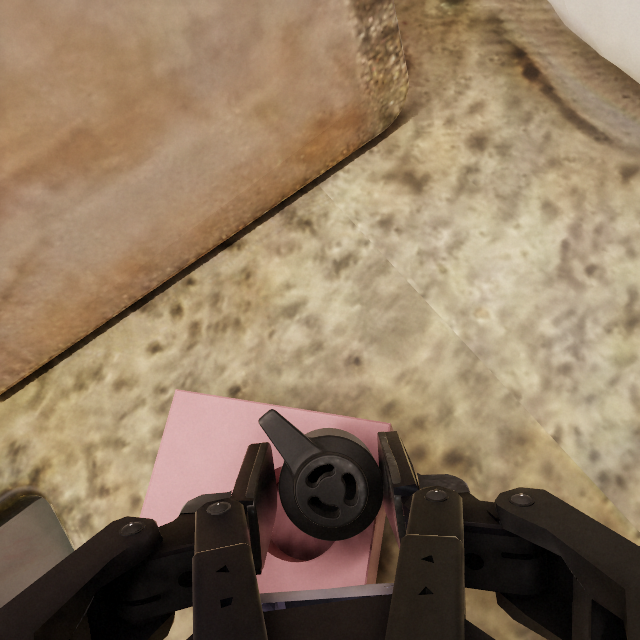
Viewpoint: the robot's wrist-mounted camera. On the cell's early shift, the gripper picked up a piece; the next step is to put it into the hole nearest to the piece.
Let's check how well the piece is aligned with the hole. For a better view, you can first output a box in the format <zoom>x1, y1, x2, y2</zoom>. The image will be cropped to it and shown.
<zoom>200, 340, 500, 640</zoom>
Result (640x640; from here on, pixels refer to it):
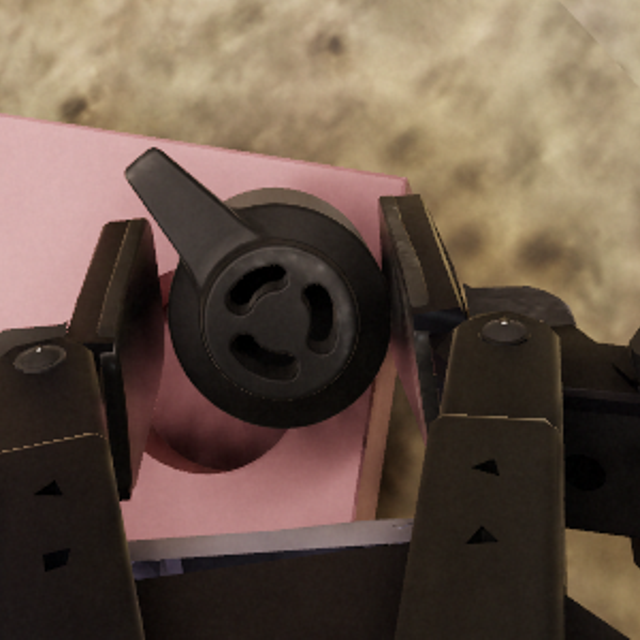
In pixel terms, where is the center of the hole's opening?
[204, 365]
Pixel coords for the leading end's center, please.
[276, 285]
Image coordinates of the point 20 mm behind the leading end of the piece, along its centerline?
[280, 305]
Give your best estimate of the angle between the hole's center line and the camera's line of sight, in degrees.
13
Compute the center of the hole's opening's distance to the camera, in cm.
20.3 cm
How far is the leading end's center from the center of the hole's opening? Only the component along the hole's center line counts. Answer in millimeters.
Can't tell exactly when looking along the axis: about 0 to 9 mm. A side view would settle it.
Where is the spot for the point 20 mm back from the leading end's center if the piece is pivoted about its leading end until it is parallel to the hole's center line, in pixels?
[252, 269]
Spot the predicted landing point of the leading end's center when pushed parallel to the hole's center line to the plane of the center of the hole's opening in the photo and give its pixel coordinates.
[281, 288]
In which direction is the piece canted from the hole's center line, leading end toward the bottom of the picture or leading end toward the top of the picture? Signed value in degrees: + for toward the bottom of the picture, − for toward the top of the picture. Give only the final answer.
-14
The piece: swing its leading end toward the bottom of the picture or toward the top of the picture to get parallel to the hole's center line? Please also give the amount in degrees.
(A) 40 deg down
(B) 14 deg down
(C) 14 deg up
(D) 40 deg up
B
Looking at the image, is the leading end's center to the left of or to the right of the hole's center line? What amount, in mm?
12.4 mm right
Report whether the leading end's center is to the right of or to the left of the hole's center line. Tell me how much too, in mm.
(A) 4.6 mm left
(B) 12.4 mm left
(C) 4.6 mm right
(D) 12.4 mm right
D
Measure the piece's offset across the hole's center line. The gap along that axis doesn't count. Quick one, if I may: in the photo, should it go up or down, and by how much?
Down, 11.5 mm
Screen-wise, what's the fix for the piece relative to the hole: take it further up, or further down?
Take it further down on the screen.
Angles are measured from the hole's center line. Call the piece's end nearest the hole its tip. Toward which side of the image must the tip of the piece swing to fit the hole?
Right
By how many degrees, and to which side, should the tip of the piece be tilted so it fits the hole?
11° to the right
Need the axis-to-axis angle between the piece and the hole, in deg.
18
